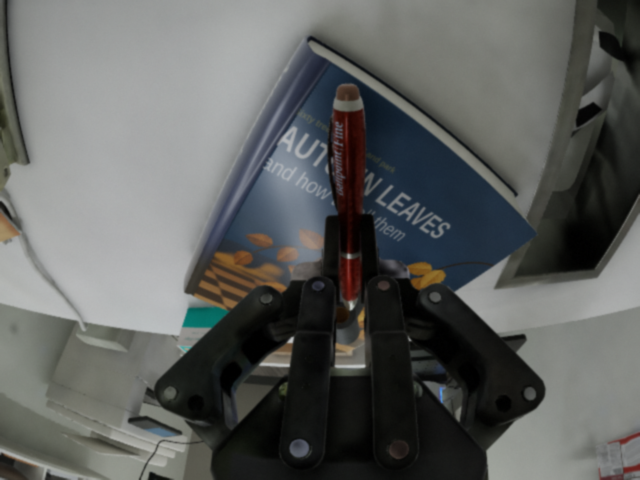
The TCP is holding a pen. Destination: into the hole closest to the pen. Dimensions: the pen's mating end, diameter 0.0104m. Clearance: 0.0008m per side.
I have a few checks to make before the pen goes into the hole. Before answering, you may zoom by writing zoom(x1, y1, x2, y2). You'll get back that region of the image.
zoom(300, 260, 400, 360)
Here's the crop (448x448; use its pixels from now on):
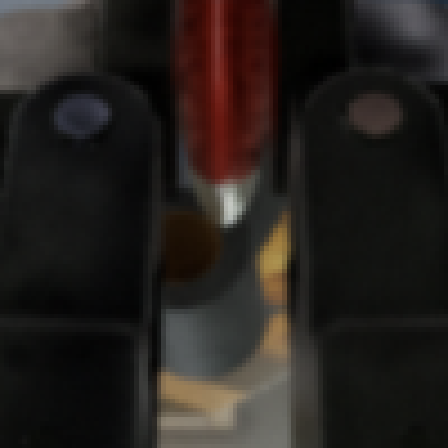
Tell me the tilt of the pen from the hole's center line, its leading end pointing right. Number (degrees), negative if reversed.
-8
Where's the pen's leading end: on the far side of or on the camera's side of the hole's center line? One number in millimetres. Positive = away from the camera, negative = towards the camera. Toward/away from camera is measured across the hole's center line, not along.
-4.0
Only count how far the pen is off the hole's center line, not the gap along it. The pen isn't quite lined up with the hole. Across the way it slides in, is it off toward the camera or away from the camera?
toward
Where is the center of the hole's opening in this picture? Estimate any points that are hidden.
(179, 246)
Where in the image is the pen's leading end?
(223, 216)
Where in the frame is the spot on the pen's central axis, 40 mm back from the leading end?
(223, 32)
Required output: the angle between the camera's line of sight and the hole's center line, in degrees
32°
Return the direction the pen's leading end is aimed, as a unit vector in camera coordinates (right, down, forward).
[0.07, 0.71, 0.70]
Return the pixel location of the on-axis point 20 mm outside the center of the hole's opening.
(156, 174)
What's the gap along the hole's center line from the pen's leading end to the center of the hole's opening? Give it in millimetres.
11.1 mm
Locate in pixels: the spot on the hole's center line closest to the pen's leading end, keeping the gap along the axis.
(166, 208)
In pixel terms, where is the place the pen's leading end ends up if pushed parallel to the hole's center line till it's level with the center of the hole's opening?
(233, 255)
